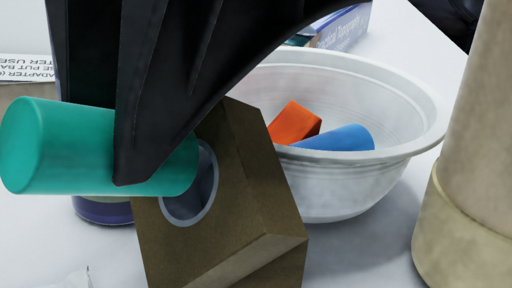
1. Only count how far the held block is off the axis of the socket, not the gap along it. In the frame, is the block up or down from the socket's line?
It's up from the line in the frame.

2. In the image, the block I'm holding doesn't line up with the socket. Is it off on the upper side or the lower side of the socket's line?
upper

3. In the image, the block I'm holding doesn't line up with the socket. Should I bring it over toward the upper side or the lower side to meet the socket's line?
lower

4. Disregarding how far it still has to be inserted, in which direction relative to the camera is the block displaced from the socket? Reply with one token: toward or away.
away

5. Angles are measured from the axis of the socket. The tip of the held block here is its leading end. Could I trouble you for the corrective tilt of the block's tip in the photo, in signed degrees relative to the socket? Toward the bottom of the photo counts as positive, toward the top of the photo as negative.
+7°

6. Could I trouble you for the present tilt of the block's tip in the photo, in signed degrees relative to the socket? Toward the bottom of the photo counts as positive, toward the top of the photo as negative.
-7°

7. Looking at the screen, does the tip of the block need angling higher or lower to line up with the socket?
Lower
